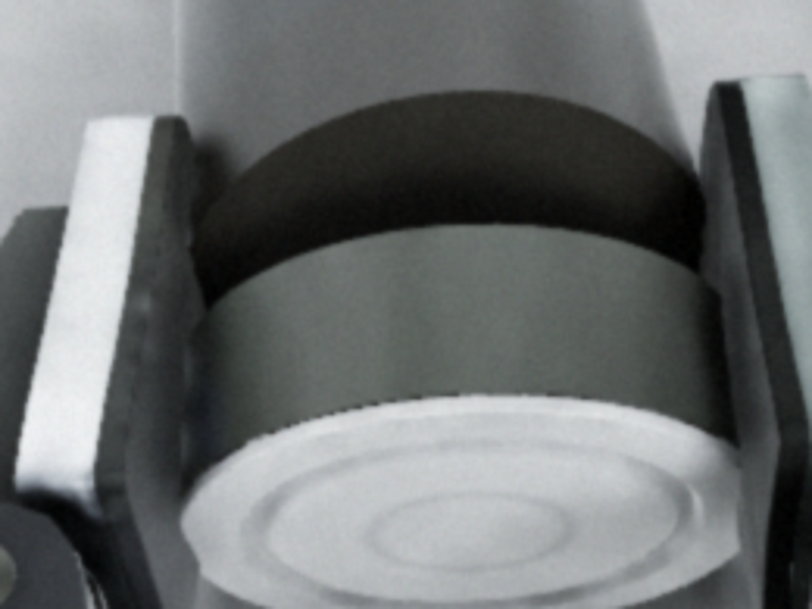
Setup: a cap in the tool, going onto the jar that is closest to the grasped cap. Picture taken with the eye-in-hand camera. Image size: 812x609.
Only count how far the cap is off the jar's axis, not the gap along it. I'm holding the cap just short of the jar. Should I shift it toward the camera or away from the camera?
I should shift it toward the camera.

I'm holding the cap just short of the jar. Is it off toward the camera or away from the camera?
It's off away from the camera.

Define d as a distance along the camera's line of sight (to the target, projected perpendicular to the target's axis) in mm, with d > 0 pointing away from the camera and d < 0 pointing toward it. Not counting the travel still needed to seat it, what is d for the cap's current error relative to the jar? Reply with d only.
1

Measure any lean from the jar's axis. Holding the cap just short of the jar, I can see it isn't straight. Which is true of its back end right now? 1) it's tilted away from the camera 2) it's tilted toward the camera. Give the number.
1

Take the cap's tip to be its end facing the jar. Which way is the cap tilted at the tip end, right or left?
Right
